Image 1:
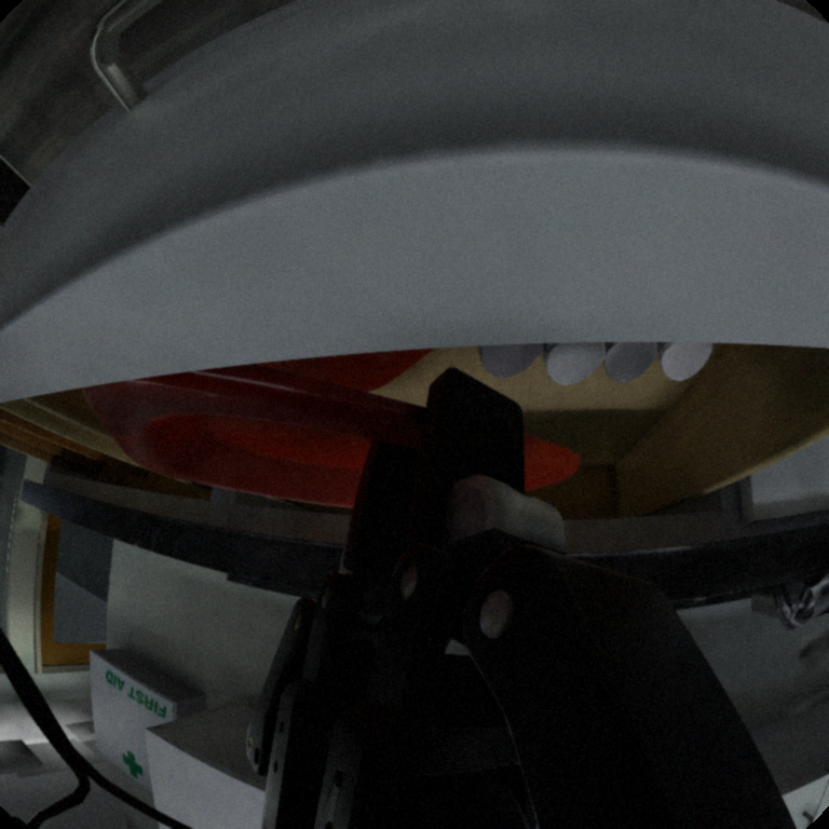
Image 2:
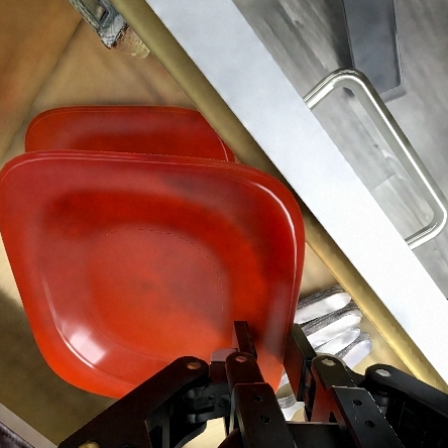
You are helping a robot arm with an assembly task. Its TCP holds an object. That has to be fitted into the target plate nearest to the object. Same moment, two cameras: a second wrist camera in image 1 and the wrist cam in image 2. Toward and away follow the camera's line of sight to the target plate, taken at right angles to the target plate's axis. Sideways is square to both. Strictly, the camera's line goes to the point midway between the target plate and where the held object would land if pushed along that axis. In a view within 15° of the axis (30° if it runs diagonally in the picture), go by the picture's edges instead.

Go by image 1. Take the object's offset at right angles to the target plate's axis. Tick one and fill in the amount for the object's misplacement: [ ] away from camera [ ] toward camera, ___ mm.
Toward camera, 43 mm
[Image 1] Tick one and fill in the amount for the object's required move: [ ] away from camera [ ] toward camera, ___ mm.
Away from camera, 43 mm
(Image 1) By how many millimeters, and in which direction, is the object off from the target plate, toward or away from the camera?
43 mm toward the camera
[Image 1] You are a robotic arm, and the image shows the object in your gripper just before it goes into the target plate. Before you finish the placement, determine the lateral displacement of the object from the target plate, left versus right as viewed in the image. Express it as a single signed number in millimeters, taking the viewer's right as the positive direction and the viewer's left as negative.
+21 mm
